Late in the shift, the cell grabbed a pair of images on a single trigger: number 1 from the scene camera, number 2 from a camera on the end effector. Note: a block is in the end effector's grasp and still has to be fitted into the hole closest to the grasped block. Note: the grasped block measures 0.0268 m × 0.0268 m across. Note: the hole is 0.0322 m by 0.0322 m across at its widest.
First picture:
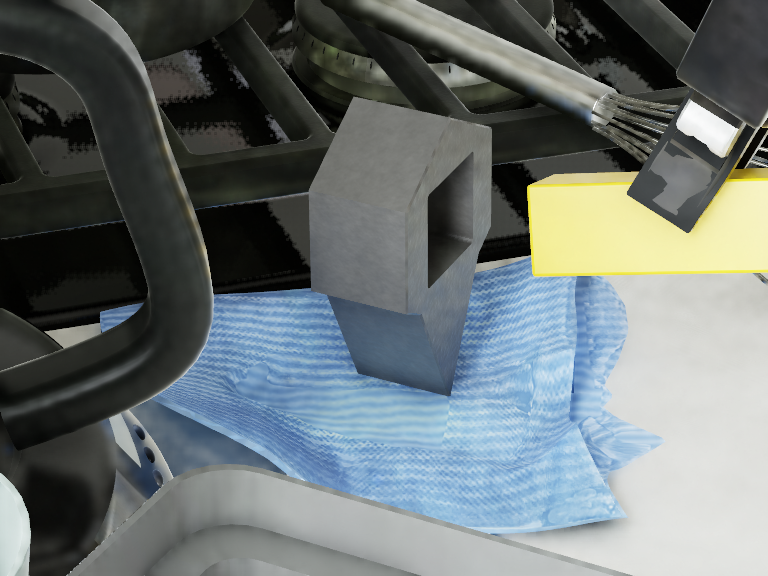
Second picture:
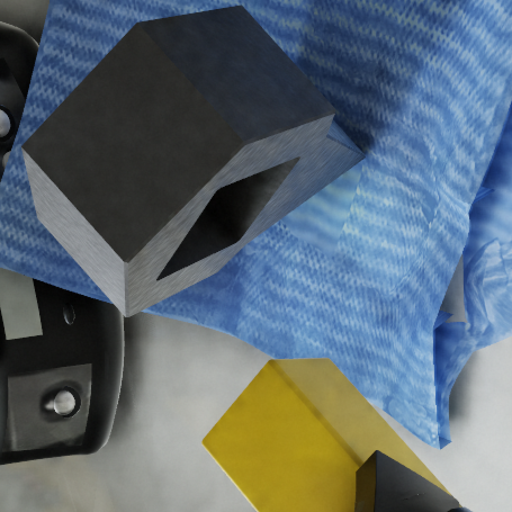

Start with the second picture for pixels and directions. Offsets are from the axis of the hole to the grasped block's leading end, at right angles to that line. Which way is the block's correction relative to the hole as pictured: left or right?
Right
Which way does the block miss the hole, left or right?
left
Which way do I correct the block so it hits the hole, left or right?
right
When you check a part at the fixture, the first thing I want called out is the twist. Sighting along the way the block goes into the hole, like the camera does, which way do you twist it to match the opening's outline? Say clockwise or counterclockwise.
counterclockwise
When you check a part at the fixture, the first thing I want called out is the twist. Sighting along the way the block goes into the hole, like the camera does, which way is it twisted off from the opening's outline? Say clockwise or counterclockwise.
clockwise
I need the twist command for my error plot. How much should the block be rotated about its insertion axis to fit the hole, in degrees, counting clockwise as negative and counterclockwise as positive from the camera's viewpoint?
19°
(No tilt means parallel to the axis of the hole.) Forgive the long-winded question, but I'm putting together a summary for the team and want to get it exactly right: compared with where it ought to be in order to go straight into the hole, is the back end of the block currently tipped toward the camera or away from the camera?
Toward
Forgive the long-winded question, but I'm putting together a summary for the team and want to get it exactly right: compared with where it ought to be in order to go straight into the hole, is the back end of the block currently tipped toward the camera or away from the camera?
Toward
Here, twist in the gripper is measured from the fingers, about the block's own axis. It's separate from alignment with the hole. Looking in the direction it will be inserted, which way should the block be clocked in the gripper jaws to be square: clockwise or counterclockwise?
Counterclockwise
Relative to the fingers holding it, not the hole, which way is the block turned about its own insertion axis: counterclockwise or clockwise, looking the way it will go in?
Clockwise
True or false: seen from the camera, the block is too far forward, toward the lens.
True
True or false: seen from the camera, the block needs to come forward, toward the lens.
False
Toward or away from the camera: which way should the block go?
Away from the camera
